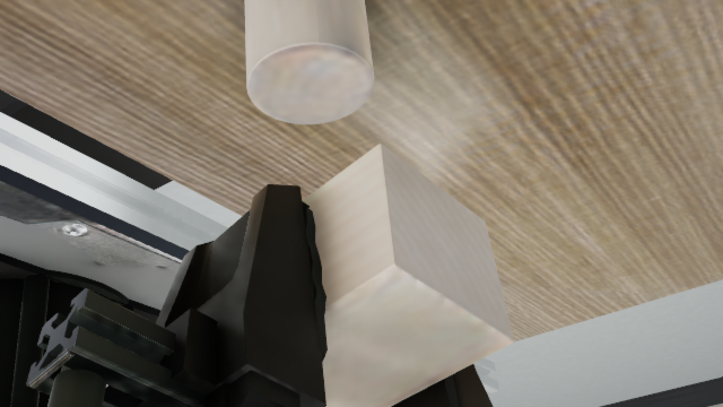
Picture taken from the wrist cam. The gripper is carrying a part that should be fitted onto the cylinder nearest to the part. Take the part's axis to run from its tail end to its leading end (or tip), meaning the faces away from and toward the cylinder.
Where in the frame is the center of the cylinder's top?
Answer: (311, 88)
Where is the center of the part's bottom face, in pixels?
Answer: (320, 260)
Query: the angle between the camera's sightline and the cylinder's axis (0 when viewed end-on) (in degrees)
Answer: 51°
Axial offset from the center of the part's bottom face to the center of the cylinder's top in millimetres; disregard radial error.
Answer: 41.4 mm
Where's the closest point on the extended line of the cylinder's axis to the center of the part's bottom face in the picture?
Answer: (323, 252)
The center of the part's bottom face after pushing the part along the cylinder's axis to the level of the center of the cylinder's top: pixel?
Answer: (308, 98)
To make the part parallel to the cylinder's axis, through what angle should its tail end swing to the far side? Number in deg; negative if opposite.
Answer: 15
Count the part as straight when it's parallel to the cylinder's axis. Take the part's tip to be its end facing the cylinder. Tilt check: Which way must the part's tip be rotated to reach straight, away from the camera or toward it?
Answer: The tip must be rotated 15° toward the camera.
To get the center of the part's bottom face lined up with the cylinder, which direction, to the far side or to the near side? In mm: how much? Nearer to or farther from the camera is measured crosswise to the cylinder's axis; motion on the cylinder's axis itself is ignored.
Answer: near side, 3.8 mm
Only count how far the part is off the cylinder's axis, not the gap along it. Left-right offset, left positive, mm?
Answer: 0.7 mm
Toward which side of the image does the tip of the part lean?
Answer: Right
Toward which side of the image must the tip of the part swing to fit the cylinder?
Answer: Left
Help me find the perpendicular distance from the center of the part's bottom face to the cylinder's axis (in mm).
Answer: 3.8 mm
